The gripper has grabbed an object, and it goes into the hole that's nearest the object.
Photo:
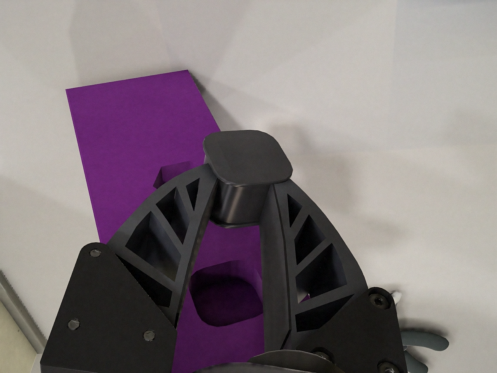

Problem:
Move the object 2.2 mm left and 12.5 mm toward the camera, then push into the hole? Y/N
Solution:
No. Swing the object's back end 10° left, pivoting on its leading end. Then make that move, and push it straight in.
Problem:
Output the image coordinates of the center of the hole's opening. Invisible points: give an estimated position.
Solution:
(228, 291)
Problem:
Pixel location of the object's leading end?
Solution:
(236, 201)
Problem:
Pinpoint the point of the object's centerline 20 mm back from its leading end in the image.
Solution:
(247, 157)
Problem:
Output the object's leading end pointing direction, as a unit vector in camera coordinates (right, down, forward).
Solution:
[-0.20, 0.73, 0.65]
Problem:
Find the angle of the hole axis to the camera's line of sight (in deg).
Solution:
36°
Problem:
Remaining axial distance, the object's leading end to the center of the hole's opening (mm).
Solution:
35.6 mm
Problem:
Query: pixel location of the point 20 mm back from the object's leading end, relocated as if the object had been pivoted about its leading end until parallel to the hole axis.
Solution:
(237, 157)
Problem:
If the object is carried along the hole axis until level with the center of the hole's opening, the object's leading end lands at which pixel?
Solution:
(234, 265)
